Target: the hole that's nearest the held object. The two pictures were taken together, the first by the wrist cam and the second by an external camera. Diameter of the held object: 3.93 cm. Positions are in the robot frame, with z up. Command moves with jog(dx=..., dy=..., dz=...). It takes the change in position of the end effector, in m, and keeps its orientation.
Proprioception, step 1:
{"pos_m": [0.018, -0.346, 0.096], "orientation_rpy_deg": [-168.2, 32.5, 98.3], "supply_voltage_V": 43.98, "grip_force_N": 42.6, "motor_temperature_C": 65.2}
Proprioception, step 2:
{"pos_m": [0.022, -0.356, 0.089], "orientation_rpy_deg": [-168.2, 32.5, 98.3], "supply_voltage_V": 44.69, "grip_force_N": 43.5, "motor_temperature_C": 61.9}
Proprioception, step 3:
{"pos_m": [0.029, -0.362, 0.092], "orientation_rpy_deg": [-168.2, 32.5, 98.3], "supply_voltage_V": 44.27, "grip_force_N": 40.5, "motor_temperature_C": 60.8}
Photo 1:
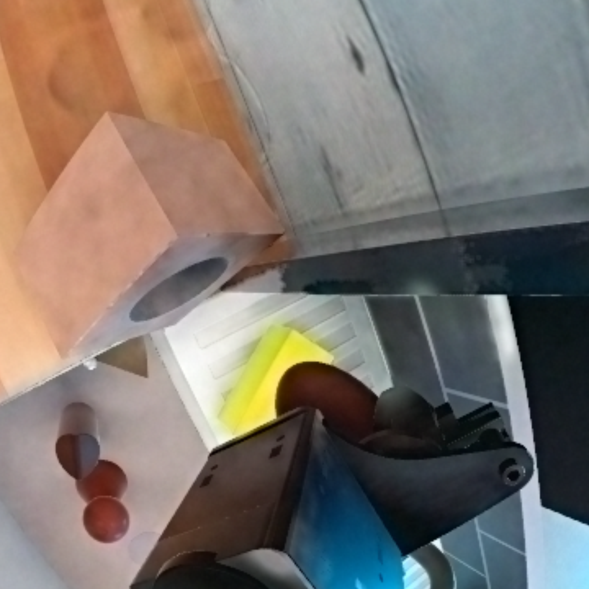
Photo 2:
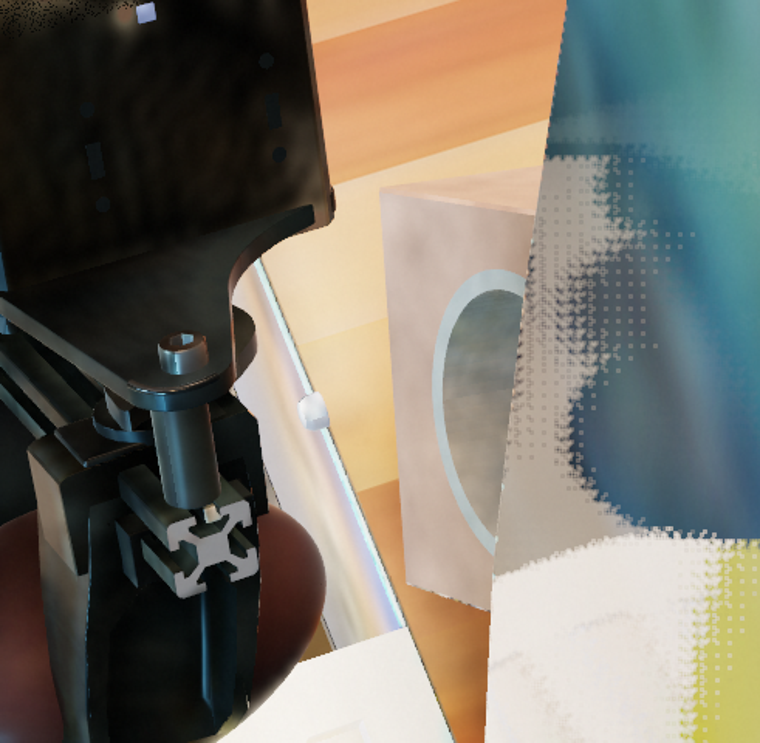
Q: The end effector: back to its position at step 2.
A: jog(dx=-0.007, dy=0.006, dz=-0.003)

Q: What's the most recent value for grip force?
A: 40.5 N
